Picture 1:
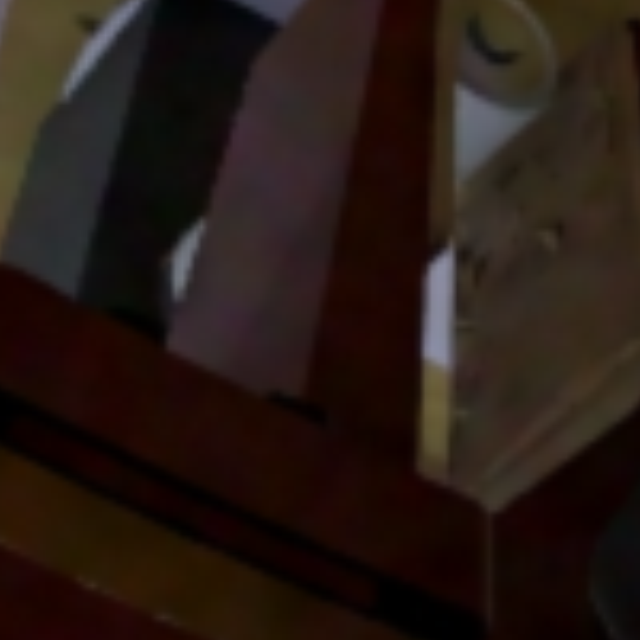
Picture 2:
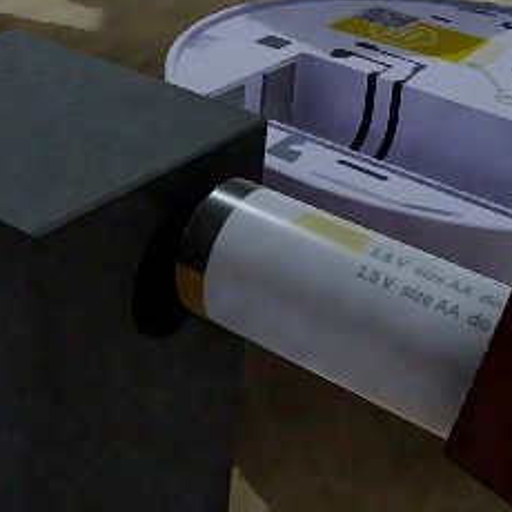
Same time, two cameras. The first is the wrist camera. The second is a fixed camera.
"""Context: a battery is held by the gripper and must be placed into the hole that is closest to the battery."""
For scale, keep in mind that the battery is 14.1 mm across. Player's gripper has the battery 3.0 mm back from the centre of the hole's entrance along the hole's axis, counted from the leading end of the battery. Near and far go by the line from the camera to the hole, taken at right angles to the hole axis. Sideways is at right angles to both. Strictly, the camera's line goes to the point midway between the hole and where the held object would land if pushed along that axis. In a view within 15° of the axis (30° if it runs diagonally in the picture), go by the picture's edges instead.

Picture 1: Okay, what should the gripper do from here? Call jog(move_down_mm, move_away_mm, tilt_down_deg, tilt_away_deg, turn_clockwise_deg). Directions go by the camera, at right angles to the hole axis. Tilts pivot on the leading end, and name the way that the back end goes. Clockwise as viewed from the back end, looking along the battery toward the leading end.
jog(-0.5, 4.0, 1, -1, 0)
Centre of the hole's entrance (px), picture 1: (222, 293)
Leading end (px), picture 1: (217, 304)
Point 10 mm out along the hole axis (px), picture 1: (269, 251)
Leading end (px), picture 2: (213, 241)
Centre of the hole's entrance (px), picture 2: (179, 269)
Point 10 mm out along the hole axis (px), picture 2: (259, 306)
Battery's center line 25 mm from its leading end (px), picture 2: (440, 344)
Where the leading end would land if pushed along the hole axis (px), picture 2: (190, 231)
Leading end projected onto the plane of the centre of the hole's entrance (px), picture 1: (204, 316)
